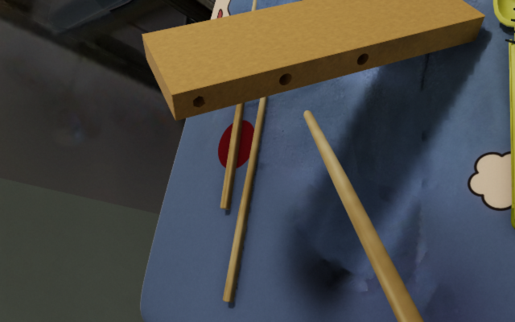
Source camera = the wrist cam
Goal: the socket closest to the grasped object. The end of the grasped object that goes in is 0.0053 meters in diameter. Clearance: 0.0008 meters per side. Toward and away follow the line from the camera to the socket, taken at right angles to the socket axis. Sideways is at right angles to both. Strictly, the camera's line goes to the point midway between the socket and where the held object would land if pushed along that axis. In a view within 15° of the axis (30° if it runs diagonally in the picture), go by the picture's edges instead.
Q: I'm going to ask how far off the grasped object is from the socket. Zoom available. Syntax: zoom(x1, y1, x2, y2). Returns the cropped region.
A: zoom(250, 40, 360, 150)
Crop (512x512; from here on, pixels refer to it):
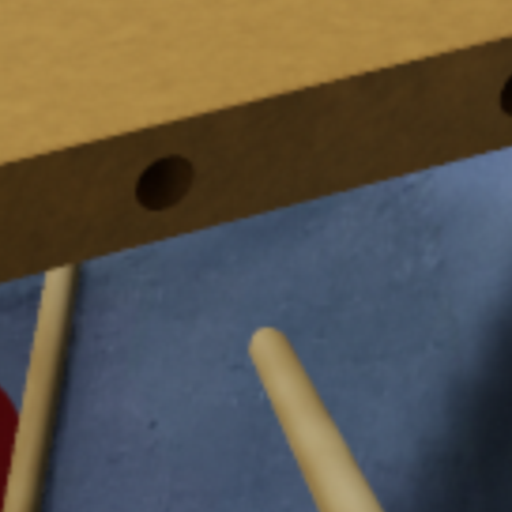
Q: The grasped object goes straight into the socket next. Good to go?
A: Not yet. Tilt the grasped object's rear end 6.3° to the right and 14.9° further from the camera, pivoting on its leading end. Move the grasped object 1.7 mm to the right and 5.0 mm further from the camera. Then guide it straight in.
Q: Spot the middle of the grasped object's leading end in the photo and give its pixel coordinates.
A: [265, 339]
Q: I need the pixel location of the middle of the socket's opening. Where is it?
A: [164, 183]
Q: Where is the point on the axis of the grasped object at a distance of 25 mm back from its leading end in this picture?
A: [337, 483]
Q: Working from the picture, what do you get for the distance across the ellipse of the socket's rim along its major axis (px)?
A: 66 px
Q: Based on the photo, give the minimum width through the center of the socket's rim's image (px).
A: 46 px
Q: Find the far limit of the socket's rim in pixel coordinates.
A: [179, 201]
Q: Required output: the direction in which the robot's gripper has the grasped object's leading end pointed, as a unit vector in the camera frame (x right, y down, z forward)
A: [-0.17, -0.59, 0.79]
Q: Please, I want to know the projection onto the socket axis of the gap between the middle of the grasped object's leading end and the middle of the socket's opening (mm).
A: 30.8 mm
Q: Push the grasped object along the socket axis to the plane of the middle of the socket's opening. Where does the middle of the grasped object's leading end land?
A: [131, 167]
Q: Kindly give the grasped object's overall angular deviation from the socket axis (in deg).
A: 16.1°
